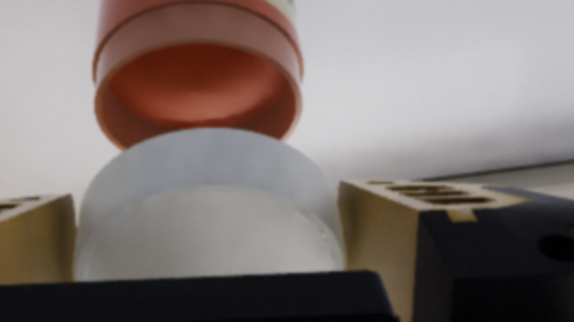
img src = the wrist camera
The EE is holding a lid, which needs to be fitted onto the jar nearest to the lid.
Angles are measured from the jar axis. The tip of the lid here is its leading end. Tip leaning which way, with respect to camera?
Away from the camera.
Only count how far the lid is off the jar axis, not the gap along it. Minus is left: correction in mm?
-2 mm
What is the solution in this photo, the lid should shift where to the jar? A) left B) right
A
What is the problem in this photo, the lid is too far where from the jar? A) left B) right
B
